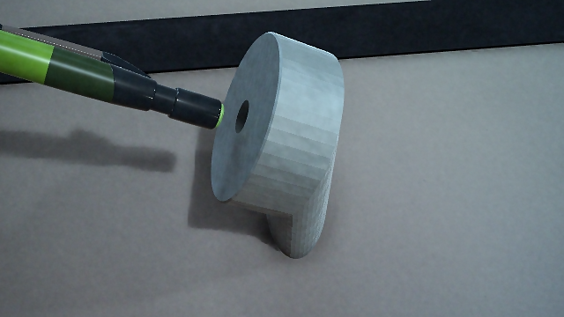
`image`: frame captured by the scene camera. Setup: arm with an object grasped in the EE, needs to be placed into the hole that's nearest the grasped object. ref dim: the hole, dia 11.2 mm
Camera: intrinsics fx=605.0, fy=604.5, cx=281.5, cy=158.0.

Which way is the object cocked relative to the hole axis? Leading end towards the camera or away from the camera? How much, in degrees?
0°
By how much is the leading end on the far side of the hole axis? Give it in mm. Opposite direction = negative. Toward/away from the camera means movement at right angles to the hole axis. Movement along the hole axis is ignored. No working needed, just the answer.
-1.3
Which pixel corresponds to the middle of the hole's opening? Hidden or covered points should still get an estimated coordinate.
(242, 116)
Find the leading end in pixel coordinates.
(221, 116)
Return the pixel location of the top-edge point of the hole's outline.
(247, 99)
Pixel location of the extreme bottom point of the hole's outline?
(237, 133)
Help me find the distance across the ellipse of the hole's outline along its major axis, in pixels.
35 px
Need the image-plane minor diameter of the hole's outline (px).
10 px
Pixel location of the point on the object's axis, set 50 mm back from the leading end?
(56, 67)
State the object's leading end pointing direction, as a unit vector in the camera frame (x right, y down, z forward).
[0.90, 0.25, 0.36]
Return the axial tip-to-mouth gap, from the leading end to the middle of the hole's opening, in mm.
6.9 mm
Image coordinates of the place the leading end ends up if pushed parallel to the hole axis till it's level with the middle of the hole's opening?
(241, 122)
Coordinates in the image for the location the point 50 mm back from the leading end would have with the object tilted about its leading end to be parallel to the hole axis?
(56, 67)
